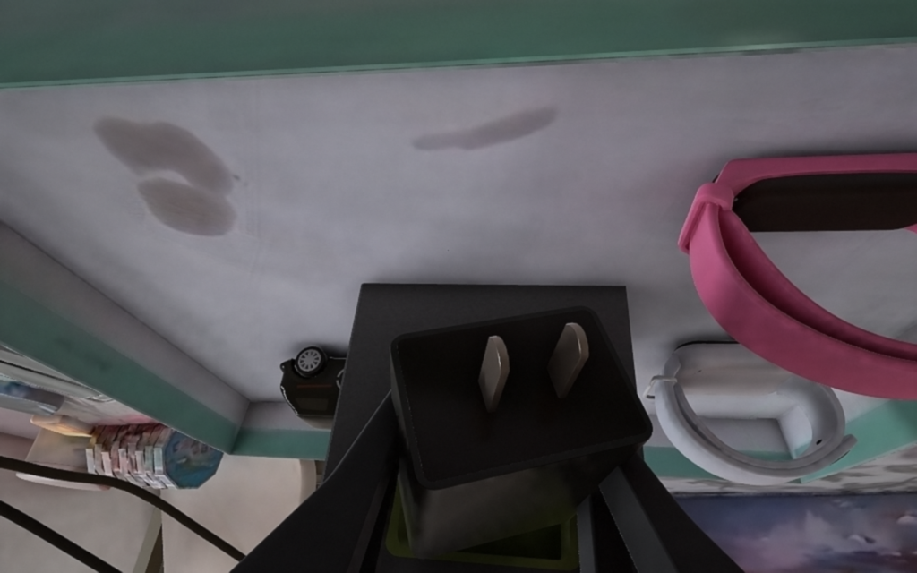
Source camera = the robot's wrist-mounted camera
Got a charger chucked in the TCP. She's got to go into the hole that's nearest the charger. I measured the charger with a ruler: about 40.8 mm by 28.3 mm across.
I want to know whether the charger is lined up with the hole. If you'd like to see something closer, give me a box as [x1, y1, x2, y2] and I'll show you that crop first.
[320, 253, 640, 573]
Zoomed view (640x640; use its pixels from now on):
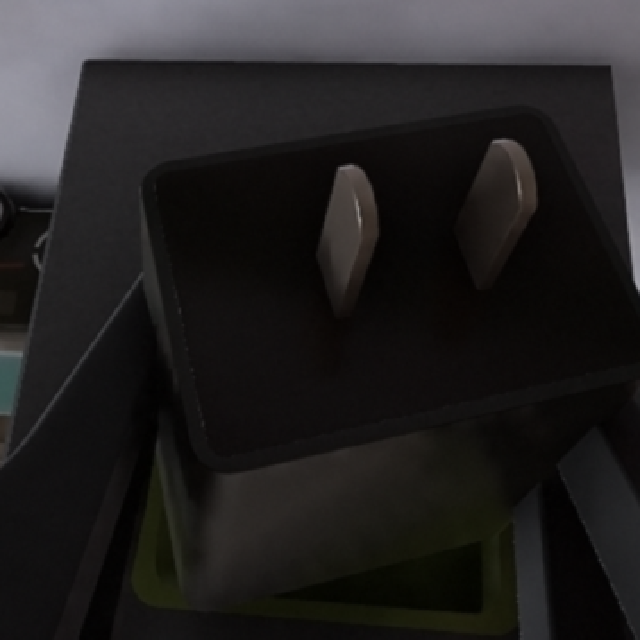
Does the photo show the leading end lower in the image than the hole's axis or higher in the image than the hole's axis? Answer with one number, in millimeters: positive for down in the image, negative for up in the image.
-0.4
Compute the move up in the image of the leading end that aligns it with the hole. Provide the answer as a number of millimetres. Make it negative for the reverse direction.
-0.4
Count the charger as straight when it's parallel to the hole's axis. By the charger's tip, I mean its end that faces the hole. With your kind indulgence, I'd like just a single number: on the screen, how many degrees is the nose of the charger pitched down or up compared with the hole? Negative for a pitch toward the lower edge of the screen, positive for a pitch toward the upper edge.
-7°
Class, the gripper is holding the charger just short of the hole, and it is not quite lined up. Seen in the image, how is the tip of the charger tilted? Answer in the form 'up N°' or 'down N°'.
down 7°
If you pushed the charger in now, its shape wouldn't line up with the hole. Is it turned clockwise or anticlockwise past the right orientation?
It's turned anticlockwise past it.
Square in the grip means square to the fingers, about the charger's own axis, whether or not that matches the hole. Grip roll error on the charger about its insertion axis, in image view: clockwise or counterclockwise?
counterclockwise
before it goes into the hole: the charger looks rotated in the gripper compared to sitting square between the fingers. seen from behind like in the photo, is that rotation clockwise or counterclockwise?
counterclockwise
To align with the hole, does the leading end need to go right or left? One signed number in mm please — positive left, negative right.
-0.4
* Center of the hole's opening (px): (328, 468)
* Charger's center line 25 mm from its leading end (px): (351, 379)
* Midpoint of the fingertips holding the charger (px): (350, 323)
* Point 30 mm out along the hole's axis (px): (312, 417)
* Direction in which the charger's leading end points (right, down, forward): [-0.09, 0.62, 0.78]
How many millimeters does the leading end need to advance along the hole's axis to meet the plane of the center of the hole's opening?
Hard to tell from nearly end-on: probably 0 to 14 mm. A look from the side would help.
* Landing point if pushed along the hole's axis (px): (325, 465)
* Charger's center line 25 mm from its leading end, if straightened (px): (307, 409)
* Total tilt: 13 degrees
